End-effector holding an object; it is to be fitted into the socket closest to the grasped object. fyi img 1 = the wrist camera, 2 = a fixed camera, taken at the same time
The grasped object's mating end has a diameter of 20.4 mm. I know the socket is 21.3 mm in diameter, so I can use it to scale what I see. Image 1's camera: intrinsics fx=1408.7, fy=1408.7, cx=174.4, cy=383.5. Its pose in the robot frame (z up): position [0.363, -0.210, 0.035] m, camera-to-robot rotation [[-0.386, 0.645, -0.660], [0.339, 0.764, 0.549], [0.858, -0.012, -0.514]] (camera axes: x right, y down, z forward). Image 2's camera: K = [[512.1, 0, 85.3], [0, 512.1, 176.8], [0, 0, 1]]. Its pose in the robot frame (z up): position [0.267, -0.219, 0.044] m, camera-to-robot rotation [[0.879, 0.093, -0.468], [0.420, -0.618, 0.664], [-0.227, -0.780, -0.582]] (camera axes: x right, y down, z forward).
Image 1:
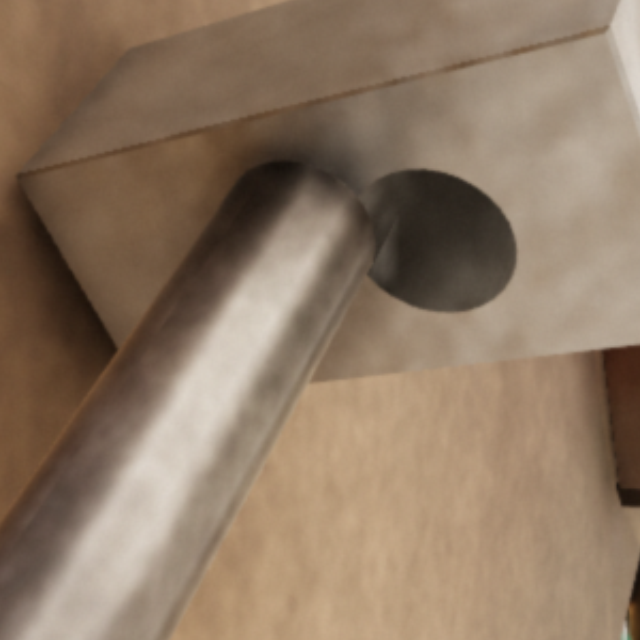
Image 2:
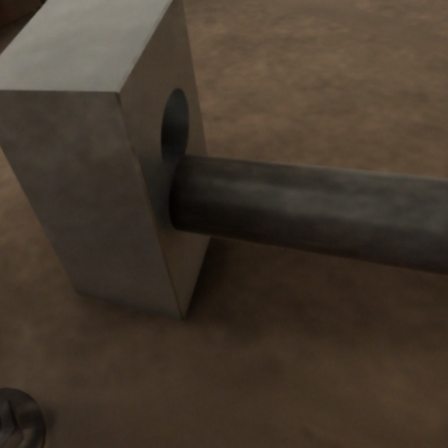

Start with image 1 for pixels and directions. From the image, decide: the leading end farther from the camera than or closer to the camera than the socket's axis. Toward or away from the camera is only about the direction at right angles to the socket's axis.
Farther

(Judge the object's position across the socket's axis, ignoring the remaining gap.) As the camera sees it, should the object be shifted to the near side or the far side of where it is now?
the near side

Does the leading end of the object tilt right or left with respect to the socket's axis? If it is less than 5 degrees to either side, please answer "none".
none

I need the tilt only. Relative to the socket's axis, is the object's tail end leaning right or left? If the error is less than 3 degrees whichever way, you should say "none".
none
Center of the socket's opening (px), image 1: [431, 243]
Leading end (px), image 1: [301, 227]
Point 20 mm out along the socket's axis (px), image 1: [384, 346]
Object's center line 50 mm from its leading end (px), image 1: [134, 497]
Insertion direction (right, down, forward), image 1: [0.39, -0.65, 0.66]
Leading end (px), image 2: [181, 191]
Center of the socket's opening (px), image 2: [175, 131]
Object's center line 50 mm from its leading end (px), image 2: [408, 222]
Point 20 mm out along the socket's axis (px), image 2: [260, 135]
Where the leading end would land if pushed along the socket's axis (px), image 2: [178, 191]
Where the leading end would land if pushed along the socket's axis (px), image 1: [303, 223]
